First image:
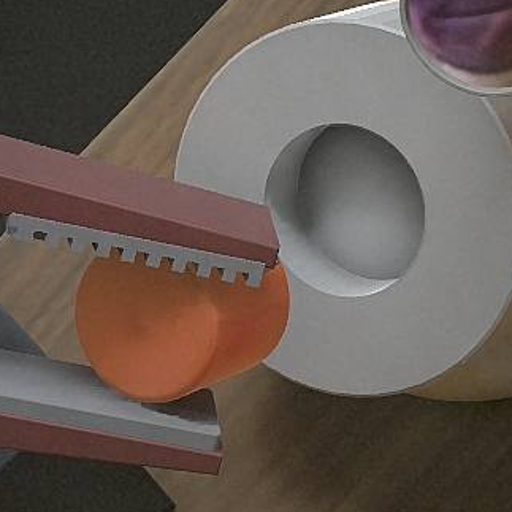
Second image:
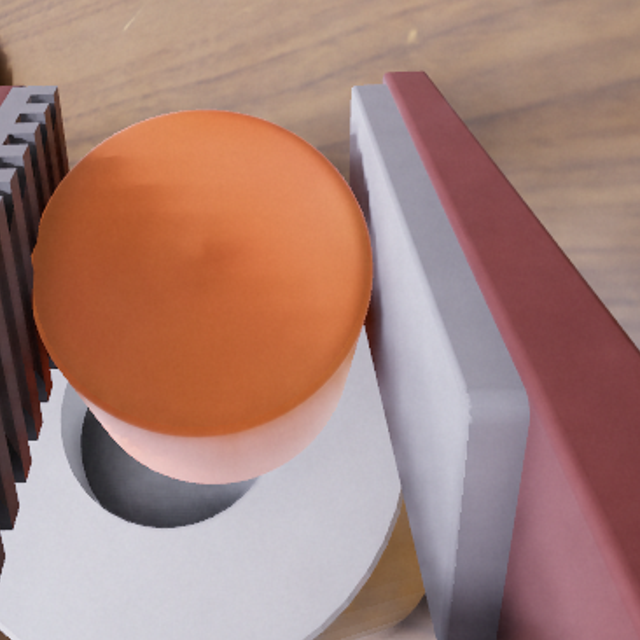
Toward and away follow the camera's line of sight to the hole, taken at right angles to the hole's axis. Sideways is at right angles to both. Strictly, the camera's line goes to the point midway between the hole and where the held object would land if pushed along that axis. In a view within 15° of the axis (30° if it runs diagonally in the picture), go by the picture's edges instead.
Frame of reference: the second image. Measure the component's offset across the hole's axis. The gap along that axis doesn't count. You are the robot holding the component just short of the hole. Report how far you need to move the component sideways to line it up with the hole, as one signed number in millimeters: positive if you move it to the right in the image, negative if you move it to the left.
-8.9 mm

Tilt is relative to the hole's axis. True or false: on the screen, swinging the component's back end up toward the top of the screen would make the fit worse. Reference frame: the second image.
False

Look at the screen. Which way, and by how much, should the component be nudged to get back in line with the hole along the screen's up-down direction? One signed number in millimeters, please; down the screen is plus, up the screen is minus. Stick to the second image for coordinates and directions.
-3.3 mm

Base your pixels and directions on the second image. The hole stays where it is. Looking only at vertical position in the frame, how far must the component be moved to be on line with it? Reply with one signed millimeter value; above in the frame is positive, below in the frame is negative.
+3.3 mm

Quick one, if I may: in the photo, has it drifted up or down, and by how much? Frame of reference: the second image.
Down, 3.3 mm
